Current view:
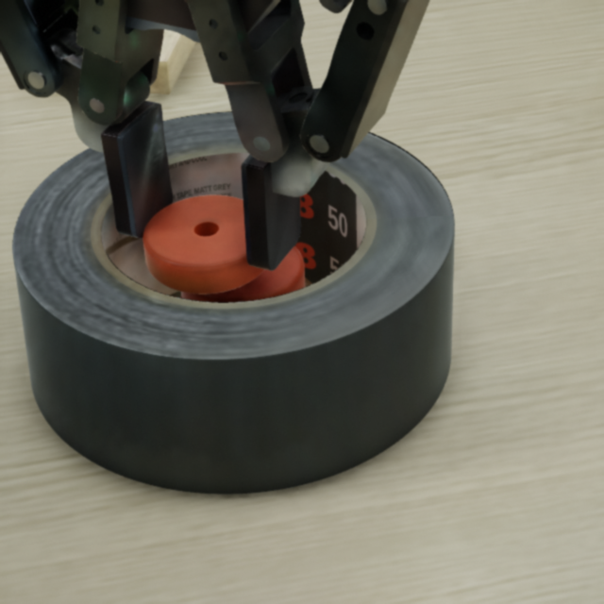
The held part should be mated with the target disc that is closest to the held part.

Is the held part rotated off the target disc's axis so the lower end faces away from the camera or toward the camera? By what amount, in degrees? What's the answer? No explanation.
away, 1°
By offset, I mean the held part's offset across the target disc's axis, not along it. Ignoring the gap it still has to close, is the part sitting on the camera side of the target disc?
Yes
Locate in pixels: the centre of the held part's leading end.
(209, 257)
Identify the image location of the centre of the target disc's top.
(241, 263)
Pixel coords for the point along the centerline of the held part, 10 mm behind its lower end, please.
(206, 230)
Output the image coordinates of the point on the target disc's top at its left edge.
(178, 267)
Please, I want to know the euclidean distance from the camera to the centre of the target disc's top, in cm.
56.0 cm
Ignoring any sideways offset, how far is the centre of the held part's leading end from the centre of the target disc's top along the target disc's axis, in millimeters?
4.6 mm
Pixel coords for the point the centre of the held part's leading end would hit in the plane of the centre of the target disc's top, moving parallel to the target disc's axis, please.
(210, 270)
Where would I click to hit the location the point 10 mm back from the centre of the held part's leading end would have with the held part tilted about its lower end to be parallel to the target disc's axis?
(207, 229)
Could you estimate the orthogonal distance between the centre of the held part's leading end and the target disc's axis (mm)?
9.7 mm
